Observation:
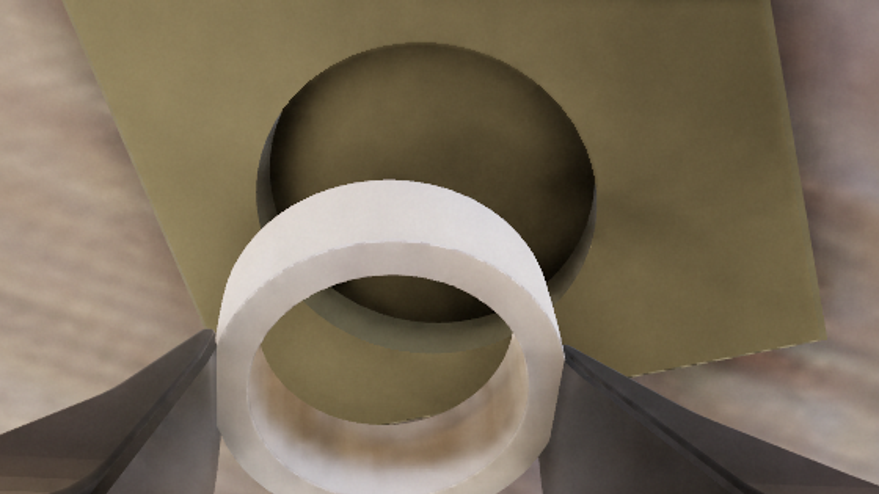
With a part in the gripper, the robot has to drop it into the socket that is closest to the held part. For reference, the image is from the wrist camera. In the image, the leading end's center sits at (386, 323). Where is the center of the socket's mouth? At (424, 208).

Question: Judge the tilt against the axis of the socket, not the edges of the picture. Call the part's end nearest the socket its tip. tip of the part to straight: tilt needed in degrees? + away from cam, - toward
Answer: +1.8°

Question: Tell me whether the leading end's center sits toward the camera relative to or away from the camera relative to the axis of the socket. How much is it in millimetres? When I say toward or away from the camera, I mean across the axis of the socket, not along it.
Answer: Away, 9.4 mm

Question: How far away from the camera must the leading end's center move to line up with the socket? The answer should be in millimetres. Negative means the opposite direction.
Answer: -9.4

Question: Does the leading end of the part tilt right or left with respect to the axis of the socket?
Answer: Left

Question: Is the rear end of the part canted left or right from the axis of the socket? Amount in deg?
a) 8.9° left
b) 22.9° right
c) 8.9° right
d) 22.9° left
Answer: c

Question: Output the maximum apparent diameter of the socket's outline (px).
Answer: 341 px

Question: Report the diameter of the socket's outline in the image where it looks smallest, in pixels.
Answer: 308 px

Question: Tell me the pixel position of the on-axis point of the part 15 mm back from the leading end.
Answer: (389, 394)

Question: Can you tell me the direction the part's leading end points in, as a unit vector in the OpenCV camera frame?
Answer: [-0.04, -0.52, 0.85]

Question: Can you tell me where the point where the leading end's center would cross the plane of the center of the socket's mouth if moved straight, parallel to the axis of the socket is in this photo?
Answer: (400, 265)

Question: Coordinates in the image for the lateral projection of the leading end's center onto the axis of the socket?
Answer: (411, 263)
